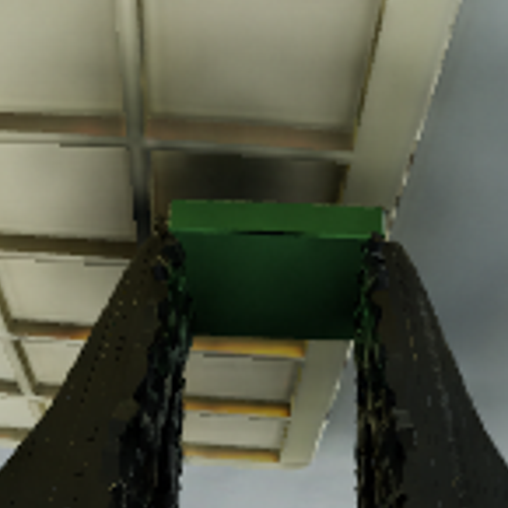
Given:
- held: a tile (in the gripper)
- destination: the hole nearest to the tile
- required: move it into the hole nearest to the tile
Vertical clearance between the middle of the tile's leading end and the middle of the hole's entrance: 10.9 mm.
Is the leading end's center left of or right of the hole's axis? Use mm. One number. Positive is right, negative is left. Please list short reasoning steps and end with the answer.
Leading end at x=274, y=261, hole at x=243, y=216
Gap along the axis ≈ 10.9 mm
Pushed straight in, it lands at x=277, y=196
Its miss has a component of 33.0 px right
Scale that way ≈ 7.02 px/mm
Offset = 33.0 / 7.02 = 4.7 mm
=> 4.7
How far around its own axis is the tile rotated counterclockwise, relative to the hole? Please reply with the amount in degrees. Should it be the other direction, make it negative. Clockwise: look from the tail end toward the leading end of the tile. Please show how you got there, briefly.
Across its leading end, its midline runs from x=177, y=257 to x=371, y=265
Matched to the hole, that would run from x=177, y=255 to x=370, y=267
So it's rolled about 2° counterclockwise
=> 2
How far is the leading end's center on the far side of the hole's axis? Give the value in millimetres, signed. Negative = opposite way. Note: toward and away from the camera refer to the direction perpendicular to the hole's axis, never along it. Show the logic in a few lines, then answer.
Leading end at x=274, y=261, hole at x=243, y=216
Gap along the axis ≈ 10.9 mm
Pushed straight in, it lands at x=277, y=196
Its miss has a component of 22.5 px toward the camera
Scale that way ≈ 4.19 px/mm
Offset = 22.5 / 4.19 = 5.4 mm
=> -5.4
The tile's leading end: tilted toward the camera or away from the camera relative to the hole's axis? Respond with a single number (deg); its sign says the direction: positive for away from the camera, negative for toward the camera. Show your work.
Leading end at x=274, y=261
10 mm back along its center line: x=272, y=326
If it were straight, that would be at x=270, y=327
The difference has a component of 0.5 px toward the camera
At about 3.8 px/mm, that's 0.5 / 3.8 = 0.1 mm
Its tail end leans asin(0.1 / 10) = 1° that way, so its leading end points away from the camera
=> 1
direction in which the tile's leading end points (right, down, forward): [0.05, -0.85, 0.53]
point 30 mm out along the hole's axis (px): x=228, y=407
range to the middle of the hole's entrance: 12.5 cm
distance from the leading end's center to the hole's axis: 7.1 mm
